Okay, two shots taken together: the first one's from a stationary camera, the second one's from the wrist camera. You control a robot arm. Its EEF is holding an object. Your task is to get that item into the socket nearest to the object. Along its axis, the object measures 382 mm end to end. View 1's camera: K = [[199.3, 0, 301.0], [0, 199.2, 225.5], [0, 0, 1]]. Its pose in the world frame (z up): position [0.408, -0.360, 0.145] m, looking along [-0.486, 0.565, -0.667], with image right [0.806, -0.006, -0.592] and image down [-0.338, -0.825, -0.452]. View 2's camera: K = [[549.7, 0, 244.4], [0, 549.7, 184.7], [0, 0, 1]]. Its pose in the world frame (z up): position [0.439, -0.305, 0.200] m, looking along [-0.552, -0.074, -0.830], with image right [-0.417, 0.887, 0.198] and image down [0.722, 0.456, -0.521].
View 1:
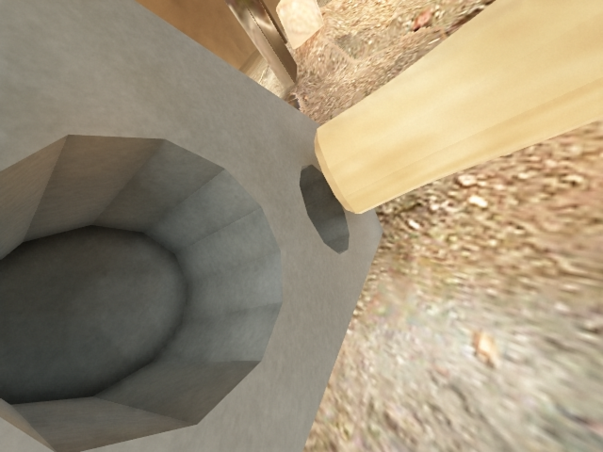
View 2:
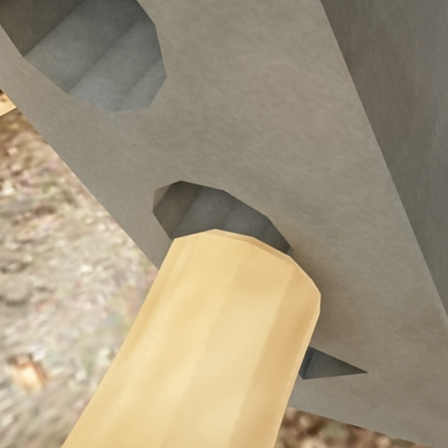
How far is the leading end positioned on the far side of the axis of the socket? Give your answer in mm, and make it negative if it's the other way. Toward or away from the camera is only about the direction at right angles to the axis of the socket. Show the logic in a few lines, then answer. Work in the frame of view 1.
View 1: leading end at (334, 176), socket at (327, 207)
View 2: leading end at (248, 269), socket at (221, 236)
Let g be the gap along the axis, d the offset away from view 1's camera, and s the offset downward in view 1
s ≈ -9.3 mm
In view 1 it looks 6.5 mm out along the axis: 0.94 g + 0.34 d + 0.02 s = 6.5
In view 2 it looks 8.2 mm across the axis (right is positive): 0.77 d - 0.63 s = 8.2
Solving: g = 6.0 mm, d = 3.0 mm
=> 3.0
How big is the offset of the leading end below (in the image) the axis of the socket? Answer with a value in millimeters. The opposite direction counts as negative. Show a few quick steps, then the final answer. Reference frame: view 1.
Leading end at (334, 176), socket at (327, 207)
Gap along the axis ≈ 6.1 mm
Pushed straight in, it lands at (319, 183)
Its miss has a component of 25.3 px up in the image
Scale that way ≈ 2.72 px/mm
Offset = 25.3 / 2.72 = 9.3 mm
=> -9.3
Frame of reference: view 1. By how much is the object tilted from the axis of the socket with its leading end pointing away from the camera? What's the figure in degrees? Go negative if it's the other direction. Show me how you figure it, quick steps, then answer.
Leading end at (334, 176)
50 mm back along its center line: (511, 80)
If it were straight, that would be at (521, 79)
The difference has a component of 9.5 px away from the camera
At about 2.62 px/mm, that's 9.5 / 2.62 = 3.6 mm
Its rear end leans asin(3.6 / 50) = 4° that way, so its leading end points toward the camera
=> -4
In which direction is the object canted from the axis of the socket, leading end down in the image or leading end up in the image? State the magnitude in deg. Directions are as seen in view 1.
Down, 1°
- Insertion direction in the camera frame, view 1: [-0.81, 0.34, 0.49]
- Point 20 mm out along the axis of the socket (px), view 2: (176, 314)
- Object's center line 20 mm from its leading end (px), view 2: (210, 360)
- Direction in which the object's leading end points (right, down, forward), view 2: [0.36, -0.77, 0.53]
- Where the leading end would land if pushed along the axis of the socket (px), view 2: (260, 245)
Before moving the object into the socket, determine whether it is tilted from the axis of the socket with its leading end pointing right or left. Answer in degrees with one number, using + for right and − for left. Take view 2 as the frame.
-4
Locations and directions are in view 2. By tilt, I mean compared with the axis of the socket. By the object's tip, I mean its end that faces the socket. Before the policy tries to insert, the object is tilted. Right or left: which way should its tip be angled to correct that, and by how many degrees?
Right, 4 degrees
